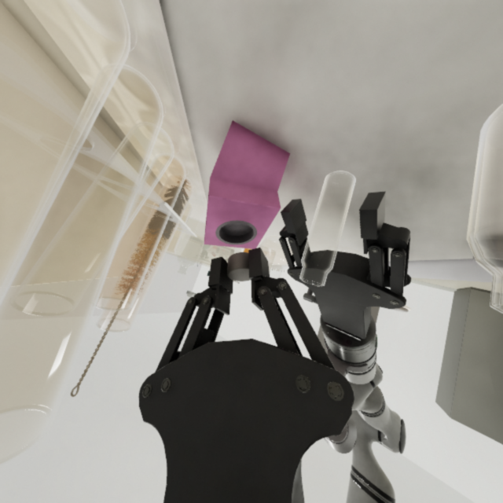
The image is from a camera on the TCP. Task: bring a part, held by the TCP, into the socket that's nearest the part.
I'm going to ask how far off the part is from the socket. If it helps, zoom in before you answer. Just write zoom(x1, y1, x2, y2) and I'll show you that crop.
zoom(180, 200, 280, 300)
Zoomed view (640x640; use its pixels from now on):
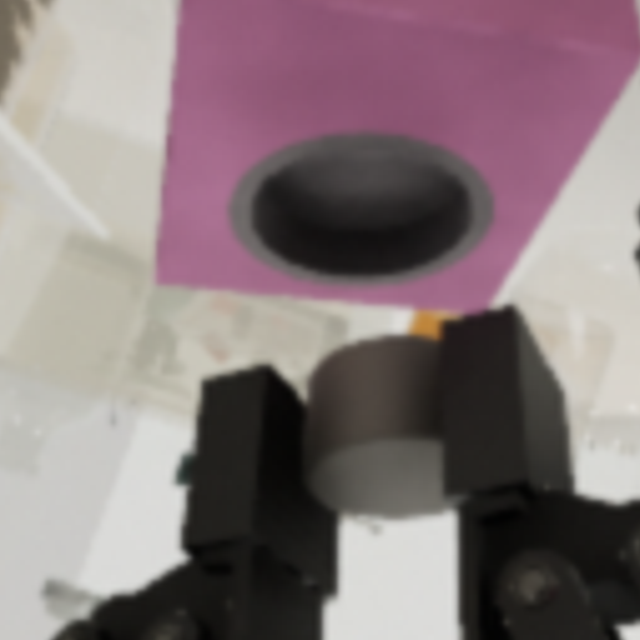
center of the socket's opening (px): [362, 218]
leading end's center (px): [399, 382]
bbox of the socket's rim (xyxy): [250, 147, 472, 277]
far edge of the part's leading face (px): [400, 427]
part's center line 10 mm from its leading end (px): [400, 463]
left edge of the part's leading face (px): [306, 384]
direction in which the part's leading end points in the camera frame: [-0.04, -0.83, 0.56]
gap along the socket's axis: 19.9 mm
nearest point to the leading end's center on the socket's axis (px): [365, 369]
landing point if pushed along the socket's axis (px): [394, 233]

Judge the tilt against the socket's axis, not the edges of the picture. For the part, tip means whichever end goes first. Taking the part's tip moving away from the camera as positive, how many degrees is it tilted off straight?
5°

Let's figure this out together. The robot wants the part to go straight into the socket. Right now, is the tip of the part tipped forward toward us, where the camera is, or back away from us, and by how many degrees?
Back away from us, 5 degrees.

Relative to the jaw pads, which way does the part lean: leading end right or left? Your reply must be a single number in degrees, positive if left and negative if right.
0

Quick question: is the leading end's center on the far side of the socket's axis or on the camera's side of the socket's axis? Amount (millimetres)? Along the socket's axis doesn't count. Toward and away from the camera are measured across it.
far side, 3.4 mm
